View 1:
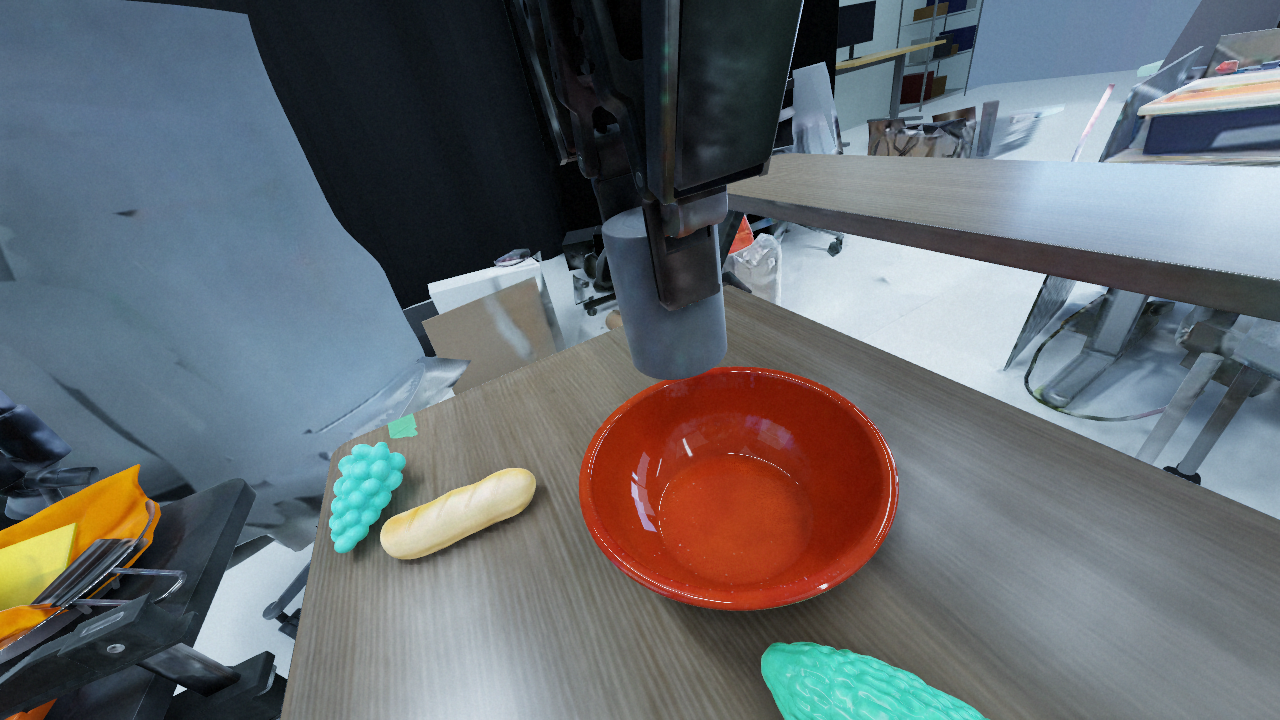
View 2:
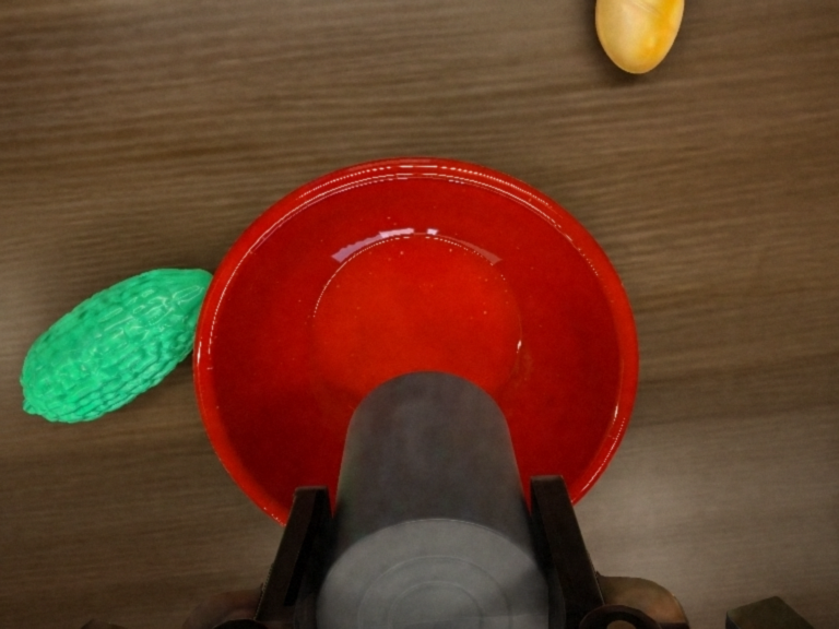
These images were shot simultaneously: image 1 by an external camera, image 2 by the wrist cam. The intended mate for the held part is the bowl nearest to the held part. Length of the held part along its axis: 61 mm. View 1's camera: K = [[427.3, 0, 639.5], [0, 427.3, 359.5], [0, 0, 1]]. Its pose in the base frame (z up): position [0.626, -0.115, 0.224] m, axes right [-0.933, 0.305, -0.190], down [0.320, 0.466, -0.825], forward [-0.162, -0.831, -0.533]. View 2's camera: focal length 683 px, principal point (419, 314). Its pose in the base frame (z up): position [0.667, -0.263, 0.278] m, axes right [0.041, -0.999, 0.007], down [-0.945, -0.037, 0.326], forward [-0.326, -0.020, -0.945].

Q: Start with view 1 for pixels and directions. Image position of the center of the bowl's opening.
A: (724, 451)
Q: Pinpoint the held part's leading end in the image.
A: (679, 351)
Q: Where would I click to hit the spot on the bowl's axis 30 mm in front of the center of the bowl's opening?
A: (719, 408)
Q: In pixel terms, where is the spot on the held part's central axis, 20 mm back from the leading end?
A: (672, 312)
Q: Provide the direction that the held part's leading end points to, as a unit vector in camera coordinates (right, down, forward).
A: [0.18, 0.83, 0.53]
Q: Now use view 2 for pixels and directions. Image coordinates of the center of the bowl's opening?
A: (416, 385)
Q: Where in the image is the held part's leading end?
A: (428, 444)
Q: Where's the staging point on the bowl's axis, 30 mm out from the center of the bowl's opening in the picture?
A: (416, 425)
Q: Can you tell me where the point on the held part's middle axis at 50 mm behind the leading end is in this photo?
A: (432, 580)
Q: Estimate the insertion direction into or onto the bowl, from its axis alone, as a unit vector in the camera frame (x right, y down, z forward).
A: [-0.01, -0.33, 0.95]
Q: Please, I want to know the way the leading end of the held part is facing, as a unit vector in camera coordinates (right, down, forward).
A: [0.00, -0.34, 0.94]
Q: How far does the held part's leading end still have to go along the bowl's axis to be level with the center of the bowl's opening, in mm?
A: 68 mm
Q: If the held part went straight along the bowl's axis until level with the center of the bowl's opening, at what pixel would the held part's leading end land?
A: (424, 347)
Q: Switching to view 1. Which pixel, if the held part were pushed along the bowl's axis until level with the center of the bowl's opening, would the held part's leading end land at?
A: (697, 458)
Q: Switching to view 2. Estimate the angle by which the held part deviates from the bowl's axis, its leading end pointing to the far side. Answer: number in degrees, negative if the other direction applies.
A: -1
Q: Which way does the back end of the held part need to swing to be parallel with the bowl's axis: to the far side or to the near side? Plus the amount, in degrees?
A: near side, 1°
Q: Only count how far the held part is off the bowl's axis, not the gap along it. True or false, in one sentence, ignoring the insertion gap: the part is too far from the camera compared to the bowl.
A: False, it is not too far from the camera.
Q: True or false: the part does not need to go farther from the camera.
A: False
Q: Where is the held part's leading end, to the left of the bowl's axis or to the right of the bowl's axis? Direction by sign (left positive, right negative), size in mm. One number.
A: -3
